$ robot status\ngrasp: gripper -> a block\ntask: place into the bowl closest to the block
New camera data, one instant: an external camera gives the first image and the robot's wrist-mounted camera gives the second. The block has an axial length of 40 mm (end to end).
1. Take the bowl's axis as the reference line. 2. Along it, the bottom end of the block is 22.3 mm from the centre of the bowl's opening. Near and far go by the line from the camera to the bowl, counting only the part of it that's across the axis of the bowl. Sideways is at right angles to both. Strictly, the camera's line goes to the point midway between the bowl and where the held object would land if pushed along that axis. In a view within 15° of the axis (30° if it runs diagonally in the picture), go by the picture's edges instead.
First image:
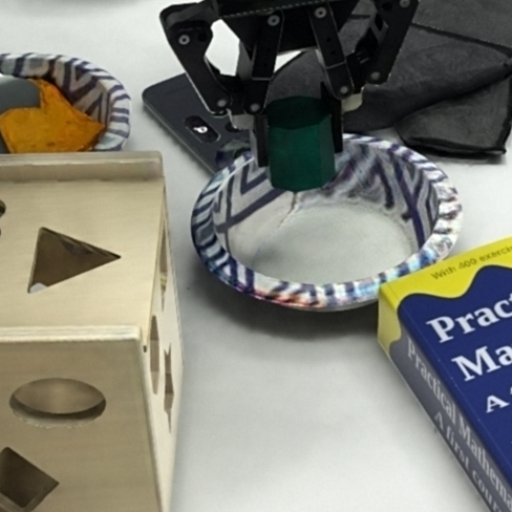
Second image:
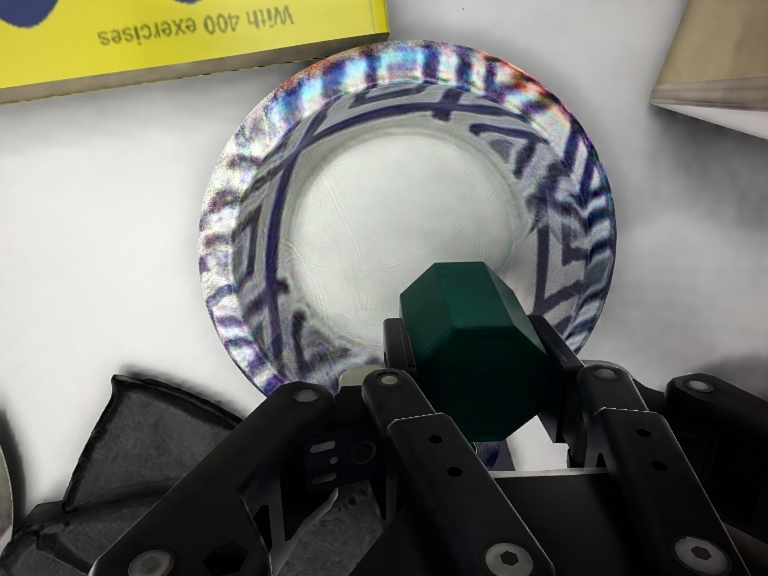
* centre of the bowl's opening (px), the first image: [325, 210]
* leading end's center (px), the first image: [300, 174]
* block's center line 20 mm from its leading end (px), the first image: [297, 143]
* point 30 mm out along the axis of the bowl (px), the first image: [323, 168]
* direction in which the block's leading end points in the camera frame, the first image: [0.06, 0.86, 0.50]
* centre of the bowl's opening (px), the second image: [413, 271]
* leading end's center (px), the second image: [455, 313]
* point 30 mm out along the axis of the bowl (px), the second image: [423, 299]
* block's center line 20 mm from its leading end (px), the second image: [466, 346]
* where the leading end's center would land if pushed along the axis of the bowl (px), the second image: [444, 291]
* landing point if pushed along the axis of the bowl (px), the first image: [302, 205]
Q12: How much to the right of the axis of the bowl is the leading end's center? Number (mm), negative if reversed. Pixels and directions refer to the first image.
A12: -13
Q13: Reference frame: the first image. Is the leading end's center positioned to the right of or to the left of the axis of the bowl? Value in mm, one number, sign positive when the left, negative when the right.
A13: 13
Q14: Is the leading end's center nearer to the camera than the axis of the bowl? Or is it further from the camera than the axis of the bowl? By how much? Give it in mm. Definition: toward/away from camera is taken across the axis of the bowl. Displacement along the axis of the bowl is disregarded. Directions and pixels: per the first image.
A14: 5 mm further
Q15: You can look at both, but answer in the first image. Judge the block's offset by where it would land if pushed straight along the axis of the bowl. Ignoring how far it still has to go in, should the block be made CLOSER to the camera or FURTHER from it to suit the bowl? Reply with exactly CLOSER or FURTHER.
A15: CLOSER
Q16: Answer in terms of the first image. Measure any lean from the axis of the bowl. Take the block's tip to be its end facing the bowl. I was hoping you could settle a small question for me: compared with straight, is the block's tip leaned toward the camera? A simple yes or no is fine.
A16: Yes
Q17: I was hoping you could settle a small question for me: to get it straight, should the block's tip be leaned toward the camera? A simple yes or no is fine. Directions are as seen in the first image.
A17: No
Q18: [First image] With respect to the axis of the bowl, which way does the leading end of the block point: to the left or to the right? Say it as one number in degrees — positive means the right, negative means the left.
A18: 1.6
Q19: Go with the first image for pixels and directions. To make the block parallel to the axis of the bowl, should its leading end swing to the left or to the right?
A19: left
